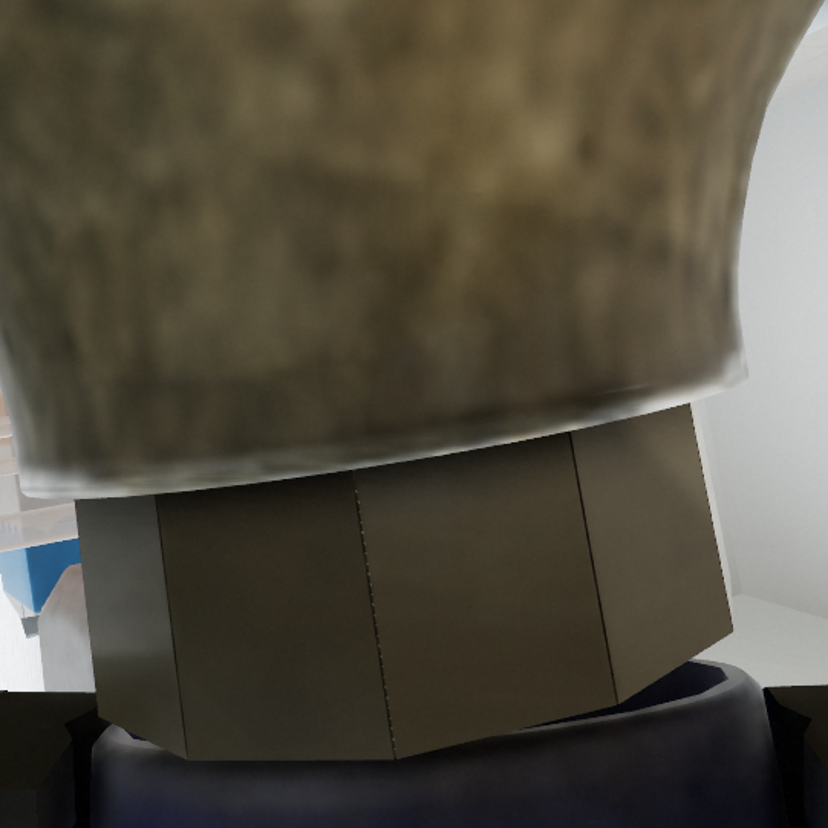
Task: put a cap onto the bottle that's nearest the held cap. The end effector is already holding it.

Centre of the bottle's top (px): x=418, y=618
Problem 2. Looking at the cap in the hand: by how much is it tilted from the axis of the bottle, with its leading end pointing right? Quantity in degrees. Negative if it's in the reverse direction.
3.9
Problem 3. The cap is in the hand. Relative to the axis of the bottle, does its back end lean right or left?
Left
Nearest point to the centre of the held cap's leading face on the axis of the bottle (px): x=435, y=727
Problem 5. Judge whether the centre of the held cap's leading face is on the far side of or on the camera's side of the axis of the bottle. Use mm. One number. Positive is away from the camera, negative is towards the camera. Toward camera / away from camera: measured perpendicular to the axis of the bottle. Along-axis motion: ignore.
8.0
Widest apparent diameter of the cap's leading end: 668 px
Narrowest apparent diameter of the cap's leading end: 82 px
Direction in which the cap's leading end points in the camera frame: [-0.08, -0.93, 0.35]
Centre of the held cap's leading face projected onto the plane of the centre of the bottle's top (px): x=409, y=594
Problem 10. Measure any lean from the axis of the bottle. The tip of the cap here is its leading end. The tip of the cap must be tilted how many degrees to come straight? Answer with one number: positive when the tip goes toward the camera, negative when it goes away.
+13.5°
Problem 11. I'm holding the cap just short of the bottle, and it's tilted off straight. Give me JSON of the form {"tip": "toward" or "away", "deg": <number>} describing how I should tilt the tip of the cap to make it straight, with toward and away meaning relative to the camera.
{"tip": "toward", "deg": 13.5}
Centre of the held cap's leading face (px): x=424, y=691
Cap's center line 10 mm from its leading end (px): x=436, y=819
